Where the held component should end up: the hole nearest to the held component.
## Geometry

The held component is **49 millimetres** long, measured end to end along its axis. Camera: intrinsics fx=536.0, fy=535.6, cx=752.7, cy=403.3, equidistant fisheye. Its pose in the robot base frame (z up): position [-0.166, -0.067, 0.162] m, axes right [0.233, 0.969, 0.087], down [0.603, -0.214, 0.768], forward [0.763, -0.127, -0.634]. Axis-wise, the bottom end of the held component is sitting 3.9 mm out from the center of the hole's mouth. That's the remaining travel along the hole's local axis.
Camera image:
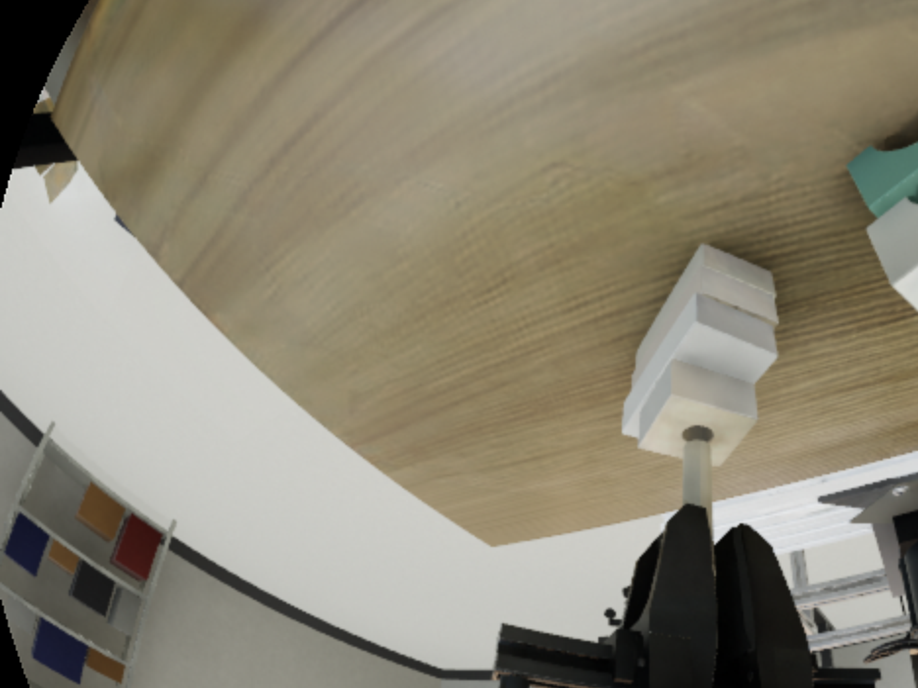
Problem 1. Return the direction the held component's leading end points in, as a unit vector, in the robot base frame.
[0.07, 0.00, -1.00]
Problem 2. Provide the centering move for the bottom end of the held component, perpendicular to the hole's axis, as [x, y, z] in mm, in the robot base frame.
[-1.5, 0.8, 0.0]
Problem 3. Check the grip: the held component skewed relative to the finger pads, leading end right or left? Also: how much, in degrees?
0 degrees
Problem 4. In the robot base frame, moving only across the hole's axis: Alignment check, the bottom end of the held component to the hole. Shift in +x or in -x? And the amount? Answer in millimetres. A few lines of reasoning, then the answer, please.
Move right ≈ 0.3 mm, along [0.30, 0.95, 0.00]
Move away from the camera ≈ -1.7 mm, along [0.95, -0.30, 0.00]
x: 0.3 × 0.3 + -1.7 × 0.95 = -1.5 mm
Answer: -x, 1.5 mm
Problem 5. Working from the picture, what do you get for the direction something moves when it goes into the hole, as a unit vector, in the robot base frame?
[0.00, 0.00, -1.00]
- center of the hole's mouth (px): (697, 435)
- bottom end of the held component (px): (697, 448)
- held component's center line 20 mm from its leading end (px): (697, 501)
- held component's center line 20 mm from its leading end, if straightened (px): (699, 504)
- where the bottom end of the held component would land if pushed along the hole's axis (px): (696, 438)
